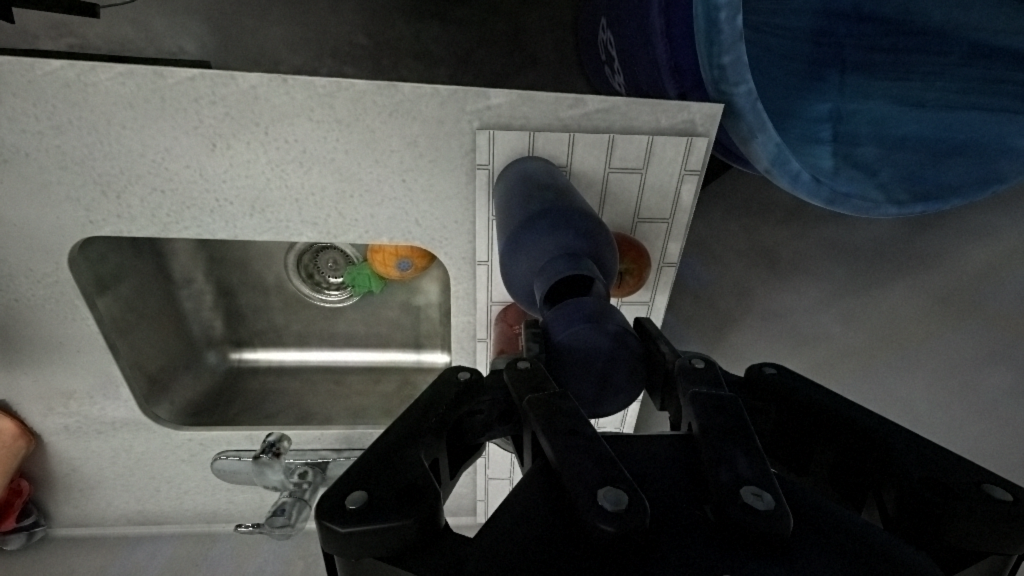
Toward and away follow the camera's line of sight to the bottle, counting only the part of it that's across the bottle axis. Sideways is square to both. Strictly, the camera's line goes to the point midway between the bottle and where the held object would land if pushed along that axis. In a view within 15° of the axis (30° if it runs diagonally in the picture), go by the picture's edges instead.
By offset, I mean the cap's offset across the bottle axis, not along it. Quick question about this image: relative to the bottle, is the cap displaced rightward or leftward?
It's displaced leftward.

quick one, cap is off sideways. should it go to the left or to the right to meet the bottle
to the right

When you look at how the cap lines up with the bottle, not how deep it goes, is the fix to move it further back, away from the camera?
No

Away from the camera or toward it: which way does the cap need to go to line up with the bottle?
toward

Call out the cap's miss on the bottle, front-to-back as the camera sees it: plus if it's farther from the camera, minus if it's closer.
+2 mm

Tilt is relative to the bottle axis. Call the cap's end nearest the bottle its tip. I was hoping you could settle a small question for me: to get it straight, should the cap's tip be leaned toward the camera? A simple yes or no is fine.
Yes

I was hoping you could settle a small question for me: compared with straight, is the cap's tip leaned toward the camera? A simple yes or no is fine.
No
